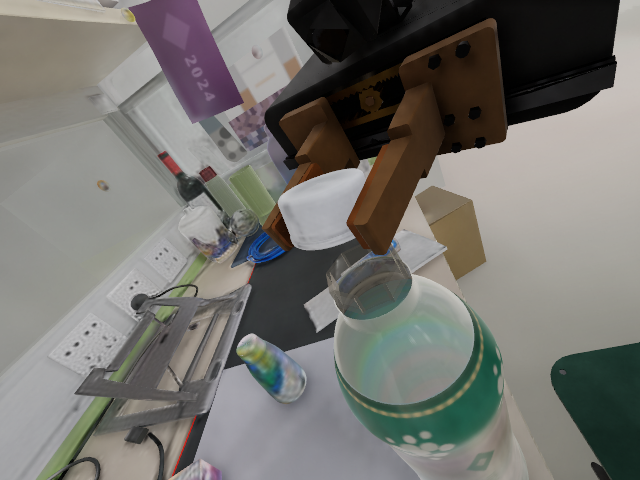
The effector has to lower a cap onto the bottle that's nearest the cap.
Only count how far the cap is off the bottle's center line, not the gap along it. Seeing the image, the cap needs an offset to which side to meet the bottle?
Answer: The right
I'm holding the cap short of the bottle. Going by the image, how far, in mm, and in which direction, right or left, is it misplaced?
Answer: 1.4 mm, left
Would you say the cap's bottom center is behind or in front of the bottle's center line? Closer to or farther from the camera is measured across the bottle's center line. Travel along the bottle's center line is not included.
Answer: behind
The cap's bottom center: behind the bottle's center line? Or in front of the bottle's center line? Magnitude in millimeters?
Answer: behind, 15.3 mm
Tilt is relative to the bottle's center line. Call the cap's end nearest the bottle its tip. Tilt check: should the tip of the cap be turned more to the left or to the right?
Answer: right
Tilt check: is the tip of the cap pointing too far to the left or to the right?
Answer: left
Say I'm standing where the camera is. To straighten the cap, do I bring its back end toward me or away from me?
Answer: Toward
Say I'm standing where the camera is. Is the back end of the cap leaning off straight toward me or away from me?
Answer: Away
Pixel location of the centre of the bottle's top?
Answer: (361, 266)
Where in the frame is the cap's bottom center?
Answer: (333, 227)
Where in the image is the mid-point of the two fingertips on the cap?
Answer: (316, 238)
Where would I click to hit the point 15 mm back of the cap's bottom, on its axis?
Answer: (319, 186)
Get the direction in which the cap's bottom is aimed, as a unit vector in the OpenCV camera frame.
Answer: [0.33, 0.86, 0.39]
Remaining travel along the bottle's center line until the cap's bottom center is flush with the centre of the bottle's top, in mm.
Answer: 8.6 mm
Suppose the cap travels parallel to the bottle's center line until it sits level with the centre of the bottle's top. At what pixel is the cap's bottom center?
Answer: (344, 245)
